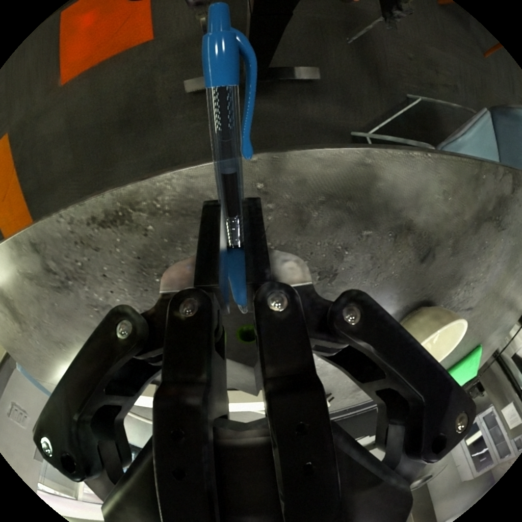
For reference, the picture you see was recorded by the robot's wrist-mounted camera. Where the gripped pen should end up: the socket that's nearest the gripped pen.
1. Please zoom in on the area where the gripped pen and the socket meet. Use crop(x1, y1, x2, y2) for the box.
crop(180, 250, 300, 370)
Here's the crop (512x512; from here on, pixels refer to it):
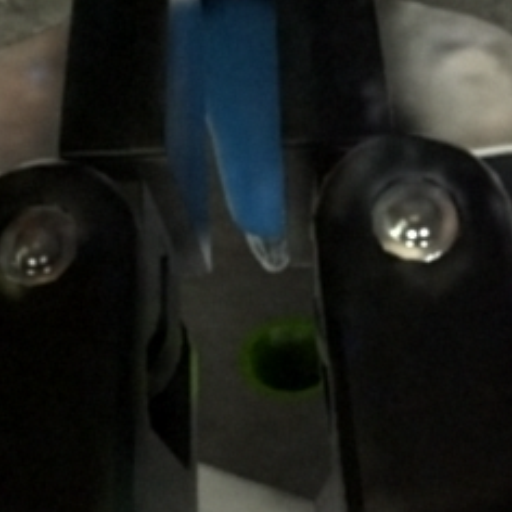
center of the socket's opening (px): (292, 357)
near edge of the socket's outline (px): (297, 391)
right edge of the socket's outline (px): (336, 351)
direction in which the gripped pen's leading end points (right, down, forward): [0.01, 0.72, 0.69]
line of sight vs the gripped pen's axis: 33 deg
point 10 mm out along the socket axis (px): (287, 313)
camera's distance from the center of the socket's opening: 14.5 cm
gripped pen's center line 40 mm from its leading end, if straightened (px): (247, 16)
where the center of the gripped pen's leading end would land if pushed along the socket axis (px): (286, 344)
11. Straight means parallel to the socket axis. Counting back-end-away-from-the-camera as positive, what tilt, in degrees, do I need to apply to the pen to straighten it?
11 degrees
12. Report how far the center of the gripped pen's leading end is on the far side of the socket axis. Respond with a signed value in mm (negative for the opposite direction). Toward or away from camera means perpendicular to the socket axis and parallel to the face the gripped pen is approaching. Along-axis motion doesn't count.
2.6
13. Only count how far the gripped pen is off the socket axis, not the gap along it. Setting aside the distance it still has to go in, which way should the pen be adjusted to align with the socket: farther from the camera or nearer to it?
Nearer
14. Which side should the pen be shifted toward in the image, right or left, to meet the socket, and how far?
Right, 0.7 mm
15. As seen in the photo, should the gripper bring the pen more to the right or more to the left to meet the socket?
It should bring it more to the right.
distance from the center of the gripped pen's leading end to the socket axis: 2.7 mm
